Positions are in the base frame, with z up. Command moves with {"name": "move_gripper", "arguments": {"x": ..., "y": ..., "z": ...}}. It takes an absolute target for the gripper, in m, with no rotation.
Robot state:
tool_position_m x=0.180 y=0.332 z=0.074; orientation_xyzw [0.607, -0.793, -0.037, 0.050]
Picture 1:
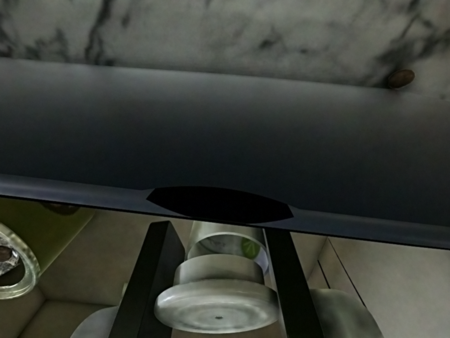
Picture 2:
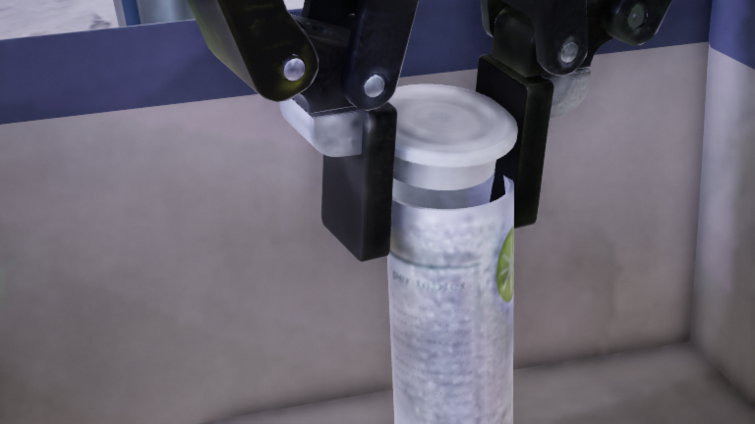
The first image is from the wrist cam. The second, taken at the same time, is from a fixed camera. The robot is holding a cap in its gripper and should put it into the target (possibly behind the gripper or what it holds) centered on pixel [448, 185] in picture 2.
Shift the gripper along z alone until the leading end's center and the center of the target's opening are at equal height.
{"name": "move_gripper", "arguments": {"x": 0.180, "y": 0.332, "z": 0.068}}

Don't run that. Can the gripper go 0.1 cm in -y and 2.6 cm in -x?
{"name": "move_gripper", "arguments": {"x": 0.154, "y": 0.331, "z": 0.074}}
